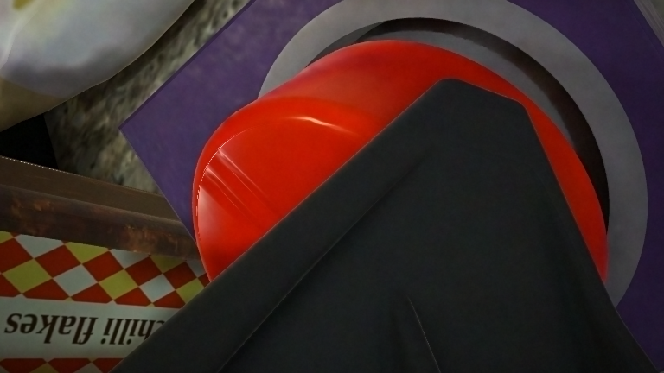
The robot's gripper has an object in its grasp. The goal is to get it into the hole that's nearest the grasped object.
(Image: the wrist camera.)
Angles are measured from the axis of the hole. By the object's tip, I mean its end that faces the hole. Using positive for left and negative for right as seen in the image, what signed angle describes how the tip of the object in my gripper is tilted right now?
-8°
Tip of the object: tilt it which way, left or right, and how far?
8° to the left
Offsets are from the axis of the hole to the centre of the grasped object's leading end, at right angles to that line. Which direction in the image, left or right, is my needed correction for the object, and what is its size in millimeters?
Left, 2.2 mm
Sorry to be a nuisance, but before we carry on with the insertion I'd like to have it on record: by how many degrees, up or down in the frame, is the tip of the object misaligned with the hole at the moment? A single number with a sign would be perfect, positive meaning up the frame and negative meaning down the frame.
+10°
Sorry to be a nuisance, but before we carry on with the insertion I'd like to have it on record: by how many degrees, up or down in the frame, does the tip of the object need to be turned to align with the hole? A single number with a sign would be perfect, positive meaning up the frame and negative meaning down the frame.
-10°
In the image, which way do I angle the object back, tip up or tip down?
Tip down
